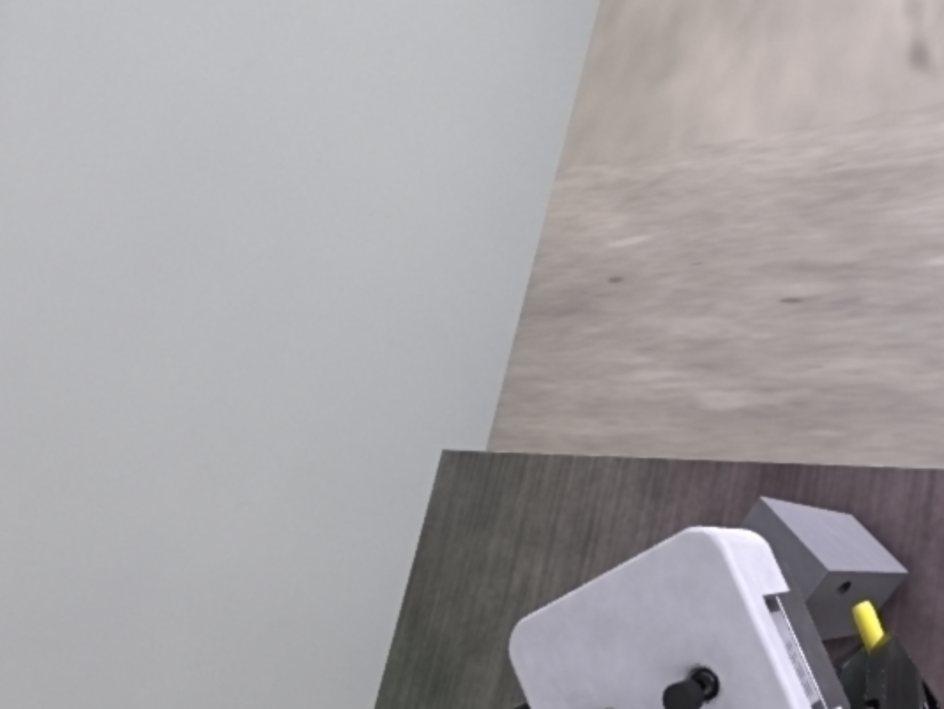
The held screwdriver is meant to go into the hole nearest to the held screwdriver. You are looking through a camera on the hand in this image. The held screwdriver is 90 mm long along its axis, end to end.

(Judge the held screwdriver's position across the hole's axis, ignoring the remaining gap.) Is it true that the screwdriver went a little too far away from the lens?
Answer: No

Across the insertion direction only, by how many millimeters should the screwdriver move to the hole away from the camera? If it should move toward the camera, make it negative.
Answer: +11.6 mm

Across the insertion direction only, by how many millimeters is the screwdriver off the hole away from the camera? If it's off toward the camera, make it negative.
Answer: -11.6 mm

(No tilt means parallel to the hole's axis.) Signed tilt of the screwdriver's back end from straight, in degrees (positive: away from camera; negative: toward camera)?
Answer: +10°

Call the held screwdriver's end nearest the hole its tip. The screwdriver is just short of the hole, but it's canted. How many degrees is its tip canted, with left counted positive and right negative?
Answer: -21°

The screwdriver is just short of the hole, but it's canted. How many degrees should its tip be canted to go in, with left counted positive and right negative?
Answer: +21°
